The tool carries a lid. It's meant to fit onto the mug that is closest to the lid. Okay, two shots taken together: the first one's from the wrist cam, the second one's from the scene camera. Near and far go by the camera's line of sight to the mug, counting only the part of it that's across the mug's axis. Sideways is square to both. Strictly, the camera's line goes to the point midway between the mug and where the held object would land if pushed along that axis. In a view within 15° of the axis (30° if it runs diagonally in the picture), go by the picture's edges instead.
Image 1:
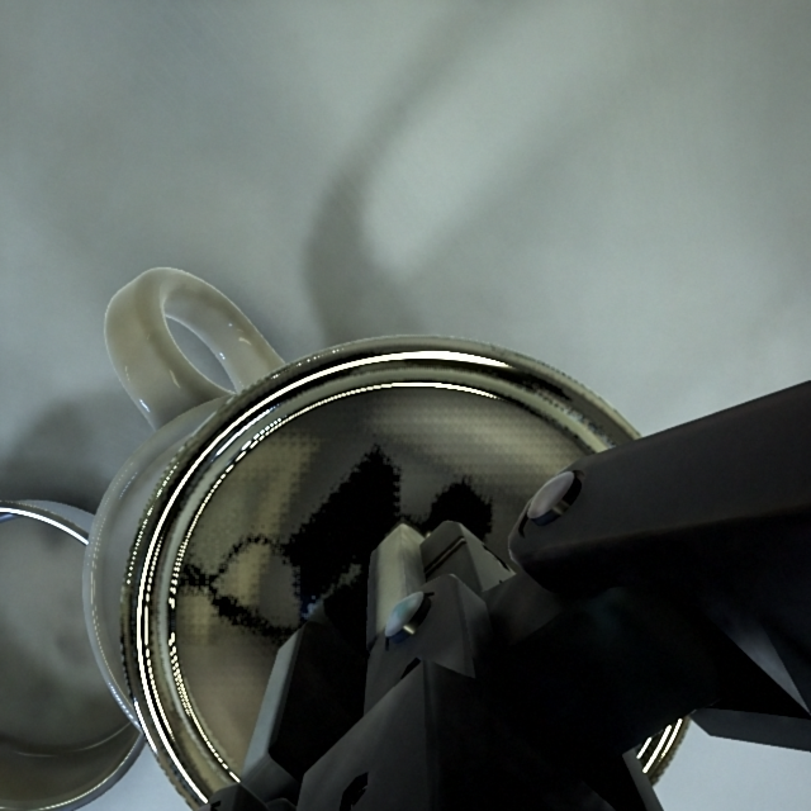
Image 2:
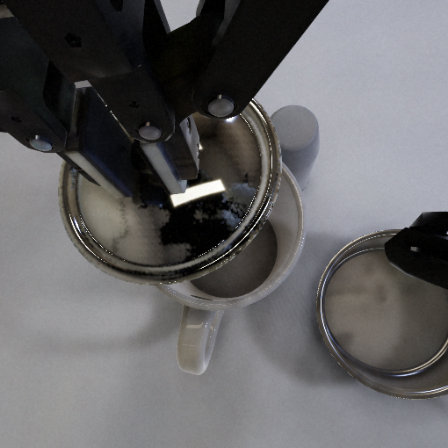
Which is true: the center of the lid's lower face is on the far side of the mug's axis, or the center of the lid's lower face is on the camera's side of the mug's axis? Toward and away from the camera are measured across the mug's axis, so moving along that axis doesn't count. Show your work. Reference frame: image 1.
Image 1: leading end at [417, 625], mug at [284, 603]
Image 2: leading end at [164, 171], mug at [214, 218]
Let g be the gap along the axis, d the offset away from image 1's camera, and s the offset to the right in image 1
s ≈ 23.4 mm
In image 1 it looks -9.7 mm out along the axis: 0.4 g + 0.9 d - 0.17 s = -9.7
In image 2 it looks -12.1 mm across the axis (right is positive): 1.0 d + 0.05 s = -12.1
Solving: g = 15.6 mm, d = -13.3 mm
Answer: Camera's side
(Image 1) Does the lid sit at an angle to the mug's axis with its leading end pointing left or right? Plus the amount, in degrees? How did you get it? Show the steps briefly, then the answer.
Leading end at [417, 625]
10 mm back along its center line: [419, 650]
If it were straight, that would be at [412, 649]
The difference has a component of 6.5 px right
At about 6.43 px/mm, that's 6.5 / 6.43 = 1.0 mm
Its rear end leans asin(1.0 / 10) = 6° that way, so its leading end points left
Answer: Left, 6°
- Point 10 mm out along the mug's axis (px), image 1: [270, 622]
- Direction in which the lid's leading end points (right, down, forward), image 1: [-0.02, -0.10, 0.99]
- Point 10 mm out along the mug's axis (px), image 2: [212, 213]
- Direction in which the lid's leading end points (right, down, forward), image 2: [0.22, 0.25, 0.94]
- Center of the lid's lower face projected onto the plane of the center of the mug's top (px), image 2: [172, 183]
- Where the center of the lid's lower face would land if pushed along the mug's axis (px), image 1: [423, 596]
